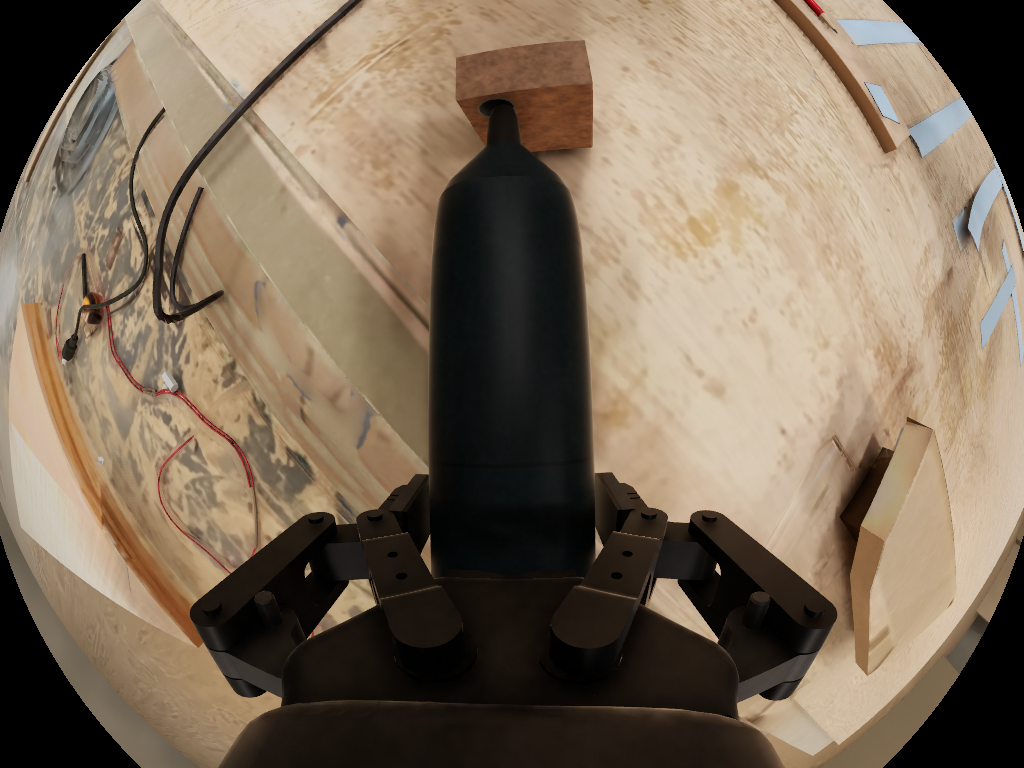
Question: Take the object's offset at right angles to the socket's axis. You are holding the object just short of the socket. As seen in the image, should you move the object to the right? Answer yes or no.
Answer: No
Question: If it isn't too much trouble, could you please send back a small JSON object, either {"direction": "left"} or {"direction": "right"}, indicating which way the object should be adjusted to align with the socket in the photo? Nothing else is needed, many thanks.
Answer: {"direction": "left"}
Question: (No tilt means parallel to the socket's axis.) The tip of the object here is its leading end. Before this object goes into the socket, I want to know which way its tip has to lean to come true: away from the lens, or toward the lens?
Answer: Toward the lens
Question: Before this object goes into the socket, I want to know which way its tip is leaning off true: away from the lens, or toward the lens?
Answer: Away from the lens
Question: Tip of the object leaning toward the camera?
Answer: No
